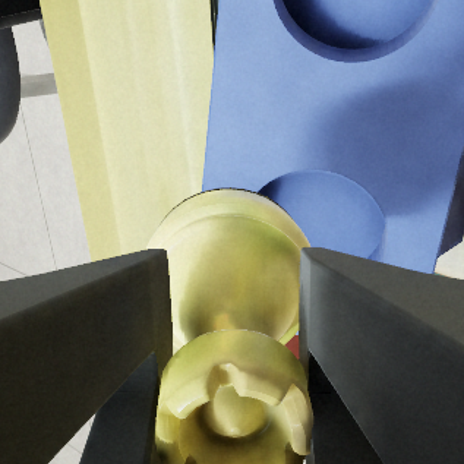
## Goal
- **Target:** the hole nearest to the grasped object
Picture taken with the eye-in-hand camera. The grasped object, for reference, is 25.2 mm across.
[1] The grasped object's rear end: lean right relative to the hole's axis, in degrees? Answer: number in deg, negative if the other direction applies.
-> 10
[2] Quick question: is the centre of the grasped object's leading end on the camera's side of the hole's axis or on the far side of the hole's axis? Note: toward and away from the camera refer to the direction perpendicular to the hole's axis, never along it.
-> camera's side
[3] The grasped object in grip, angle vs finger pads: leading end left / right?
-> left
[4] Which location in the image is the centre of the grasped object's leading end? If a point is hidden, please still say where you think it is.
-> [227, 259]
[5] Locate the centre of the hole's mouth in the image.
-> [312, 238]
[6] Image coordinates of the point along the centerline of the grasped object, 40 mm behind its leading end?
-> [235, 431]
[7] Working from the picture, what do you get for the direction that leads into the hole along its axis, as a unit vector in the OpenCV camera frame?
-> [0.19, -0.42, 0.88]
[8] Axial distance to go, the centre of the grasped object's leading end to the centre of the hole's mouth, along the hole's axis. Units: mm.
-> 35.9 mm
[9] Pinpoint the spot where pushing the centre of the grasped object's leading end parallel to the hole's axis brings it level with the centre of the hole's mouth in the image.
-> [257, 176]
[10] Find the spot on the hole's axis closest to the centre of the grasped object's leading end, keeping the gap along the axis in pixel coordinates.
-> [297, 335]
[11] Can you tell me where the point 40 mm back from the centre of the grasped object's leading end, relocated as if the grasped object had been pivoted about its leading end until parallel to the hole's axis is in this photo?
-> [167, 425]
